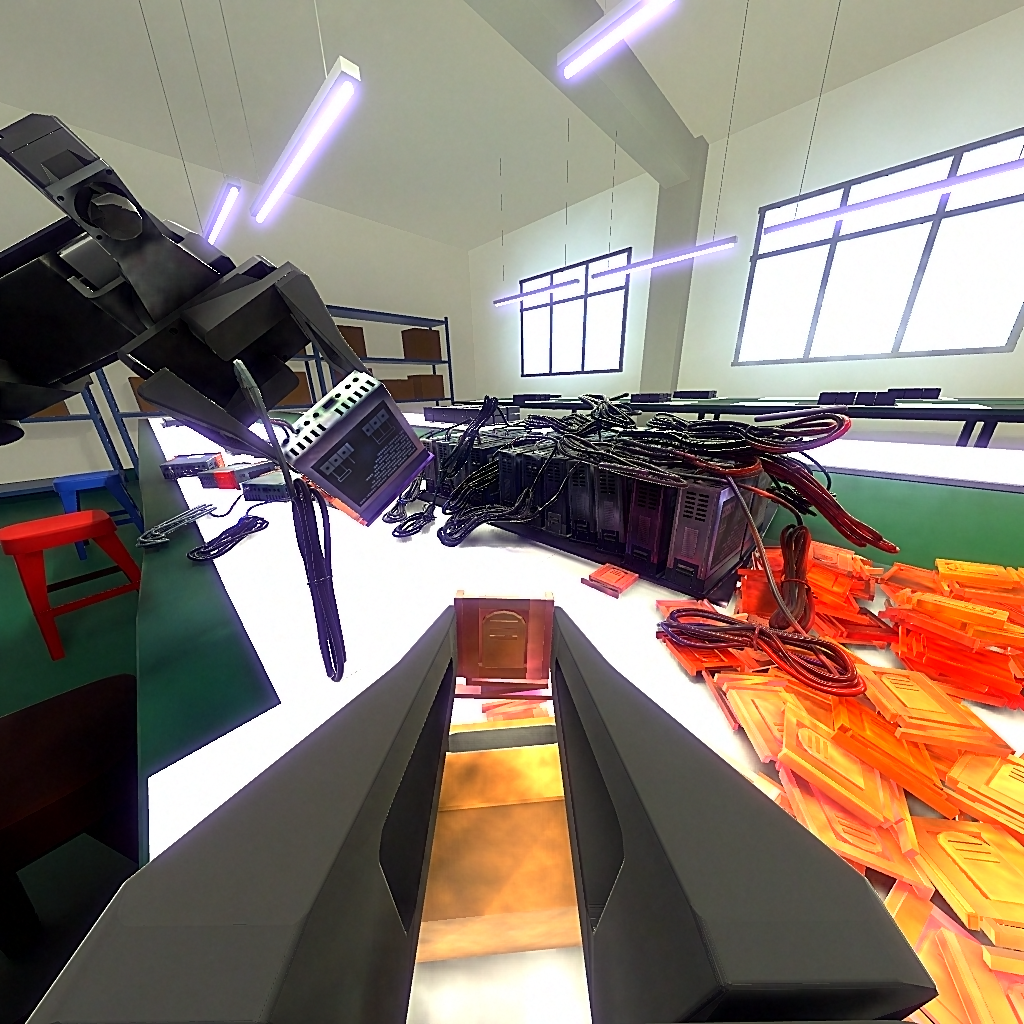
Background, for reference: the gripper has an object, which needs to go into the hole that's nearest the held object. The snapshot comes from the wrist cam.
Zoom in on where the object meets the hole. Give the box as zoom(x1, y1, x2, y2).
zoom(380, 540, 690, 850)
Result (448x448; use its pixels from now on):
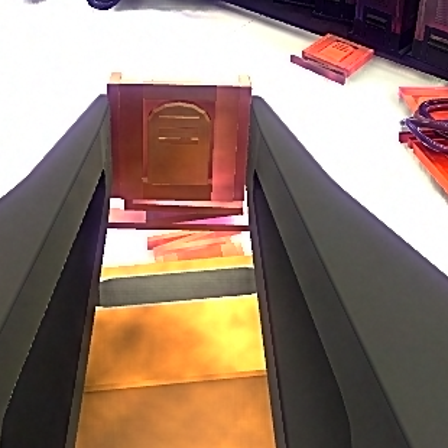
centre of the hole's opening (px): (178, 286)
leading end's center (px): (176, 223)
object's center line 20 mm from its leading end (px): (178, 146)
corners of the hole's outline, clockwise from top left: (99, 279), (256, 265), (263, 293), (93, 308)
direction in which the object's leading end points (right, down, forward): [-0.03, 0.96, 0.29]
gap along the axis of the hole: 14.6 mm
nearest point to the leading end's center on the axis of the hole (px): (174, 223)
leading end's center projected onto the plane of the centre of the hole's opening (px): (180, 286)
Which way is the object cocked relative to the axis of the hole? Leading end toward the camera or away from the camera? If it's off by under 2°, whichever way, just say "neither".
away
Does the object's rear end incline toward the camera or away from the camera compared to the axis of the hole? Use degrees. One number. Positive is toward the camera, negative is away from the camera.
+14
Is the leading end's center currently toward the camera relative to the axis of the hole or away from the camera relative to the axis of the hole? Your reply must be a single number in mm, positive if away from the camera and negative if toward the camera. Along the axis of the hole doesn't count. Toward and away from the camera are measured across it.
-0.2
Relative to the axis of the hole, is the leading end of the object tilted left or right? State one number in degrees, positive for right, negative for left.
-4
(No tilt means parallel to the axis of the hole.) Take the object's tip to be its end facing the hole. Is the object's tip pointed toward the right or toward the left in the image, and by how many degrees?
Toward the left, 4°
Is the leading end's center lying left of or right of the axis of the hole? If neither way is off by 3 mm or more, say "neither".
neither
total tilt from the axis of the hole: 14°
